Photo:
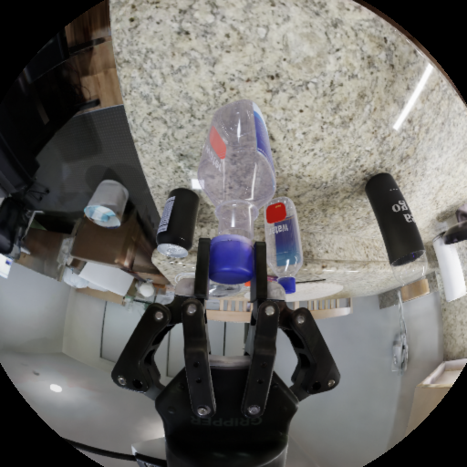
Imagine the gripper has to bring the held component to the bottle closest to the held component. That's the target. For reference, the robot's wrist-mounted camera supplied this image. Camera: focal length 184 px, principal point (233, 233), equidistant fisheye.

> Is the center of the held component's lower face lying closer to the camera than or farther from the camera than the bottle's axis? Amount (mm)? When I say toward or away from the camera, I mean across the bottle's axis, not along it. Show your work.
Leading end at (231, 246), bottle at (235, 236)
Gap along the axis ≈ 7.3 mm
Pushed straight on, it lands at (231, 236)
Its miss has a component of 0.4 px farther from the camera
Scale that way ≈ 0.67 px/mm
Offset = 0.4 / 0.67 = 0.6 mm
So: farther, 0.6 mm
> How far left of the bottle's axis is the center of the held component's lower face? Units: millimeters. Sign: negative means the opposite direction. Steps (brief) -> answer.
Leading end at (231, 246), bottle at (235, 236)
Gap along the axis ≈ 7.3 mm
Pushed straight on, it lands at (231, 236)
Its miss has a component of 4.2 px left
Scale that way ≈ 1.44 px/mm
Offset = 4.2 / 1.44 = 2.9 mm
So: 2.9
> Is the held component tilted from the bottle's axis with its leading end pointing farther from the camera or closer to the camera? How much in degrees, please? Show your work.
If it were straight, the held component would be seen about 65° from end-on
It's seen about 61° from end-on
Its rear end leans 65 - 61 = 4° closer to the camera, so its leading end points farther from the camera
So: farther, 4 degrees
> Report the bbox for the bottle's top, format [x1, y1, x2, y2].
[217, 226, 254, 244]
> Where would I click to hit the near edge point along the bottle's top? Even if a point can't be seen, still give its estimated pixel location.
(236, 227)
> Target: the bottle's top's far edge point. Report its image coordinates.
(235, 244)
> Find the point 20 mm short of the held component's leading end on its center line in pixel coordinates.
(230, 273)
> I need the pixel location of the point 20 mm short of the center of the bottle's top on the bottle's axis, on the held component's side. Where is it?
(234, 263)
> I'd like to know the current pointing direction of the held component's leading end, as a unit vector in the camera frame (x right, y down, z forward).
[0.02, -0.84, 0.54]
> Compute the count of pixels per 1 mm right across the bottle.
1.4
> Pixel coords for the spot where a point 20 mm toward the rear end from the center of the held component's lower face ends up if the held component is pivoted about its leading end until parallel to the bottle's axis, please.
(229, 274)
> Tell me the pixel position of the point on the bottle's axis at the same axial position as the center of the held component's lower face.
(235, 245)
